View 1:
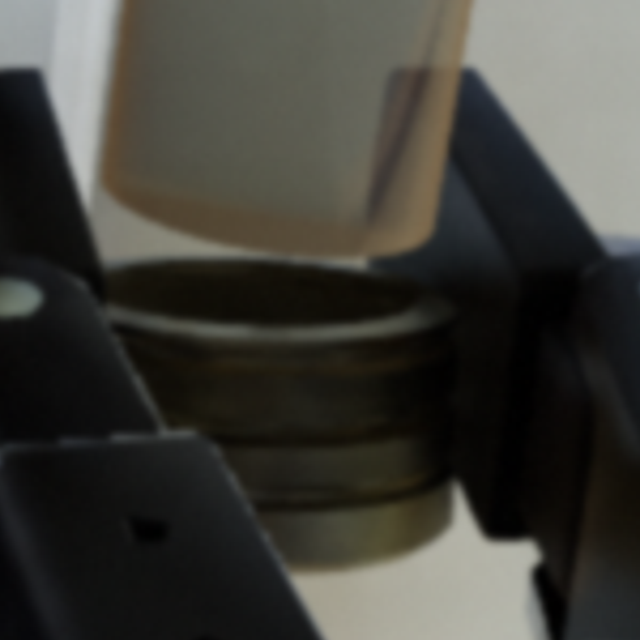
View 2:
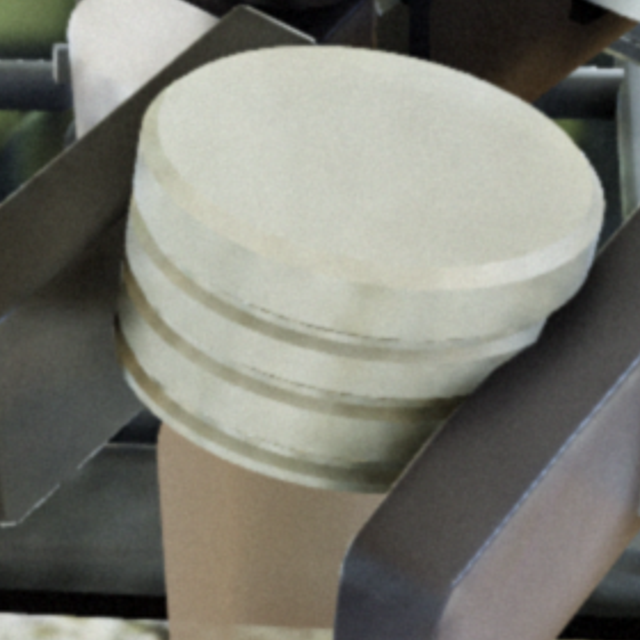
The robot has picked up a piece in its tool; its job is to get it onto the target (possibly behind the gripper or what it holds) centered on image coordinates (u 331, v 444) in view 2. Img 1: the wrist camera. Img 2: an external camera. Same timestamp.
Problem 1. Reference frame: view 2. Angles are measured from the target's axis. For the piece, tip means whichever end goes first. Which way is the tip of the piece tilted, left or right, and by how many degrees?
Left, 10 degrees
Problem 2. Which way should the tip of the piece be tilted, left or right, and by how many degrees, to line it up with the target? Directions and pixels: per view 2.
Right, 10 degrees
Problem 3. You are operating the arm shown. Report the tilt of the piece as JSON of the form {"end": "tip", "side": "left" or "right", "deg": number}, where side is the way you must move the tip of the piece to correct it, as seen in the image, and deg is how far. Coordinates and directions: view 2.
{"end": "tip", "side": "right", "deg": 10}
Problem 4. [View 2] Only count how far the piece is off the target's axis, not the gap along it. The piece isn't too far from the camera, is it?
Yes, it is.
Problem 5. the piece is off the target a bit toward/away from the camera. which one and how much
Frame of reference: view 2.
away, 0.7 mm
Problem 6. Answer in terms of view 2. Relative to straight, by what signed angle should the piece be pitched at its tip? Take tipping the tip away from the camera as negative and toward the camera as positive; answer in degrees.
-6°
